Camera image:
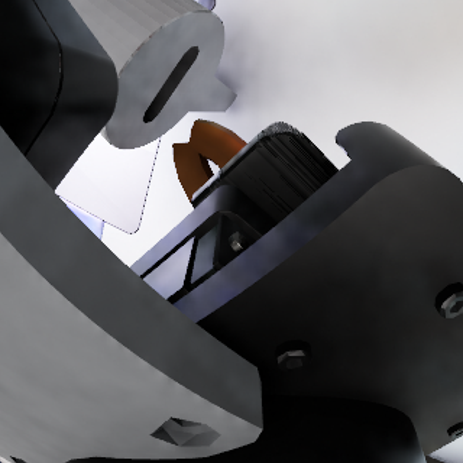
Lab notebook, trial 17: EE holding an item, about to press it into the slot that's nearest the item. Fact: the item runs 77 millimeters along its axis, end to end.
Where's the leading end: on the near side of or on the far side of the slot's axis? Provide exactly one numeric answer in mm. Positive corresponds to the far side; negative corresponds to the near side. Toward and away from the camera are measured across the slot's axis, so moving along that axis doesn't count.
+13.6
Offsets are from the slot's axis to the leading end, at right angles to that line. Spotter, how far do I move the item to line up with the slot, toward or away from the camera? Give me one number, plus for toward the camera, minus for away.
+13.6 mm
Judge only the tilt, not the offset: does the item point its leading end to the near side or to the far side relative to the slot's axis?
Far side
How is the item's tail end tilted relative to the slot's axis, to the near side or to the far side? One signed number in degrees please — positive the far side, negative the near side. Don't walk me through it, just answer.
-3
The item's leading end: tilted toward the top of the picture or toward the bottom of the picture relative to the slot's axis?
Up
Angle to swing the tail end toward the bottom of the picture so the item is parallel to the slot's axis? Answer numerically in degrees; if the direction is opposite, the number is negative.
-11
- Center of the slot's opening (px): [170, 85]
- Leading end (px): [186, 131]
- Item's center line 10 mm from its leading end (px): [199, 149]
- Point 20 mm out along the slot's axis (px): [207, 115]
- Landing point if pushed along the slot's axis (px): [165, 114]
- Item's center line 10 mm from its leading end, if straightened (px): [203, 146]
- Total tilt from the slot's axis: 12 deg
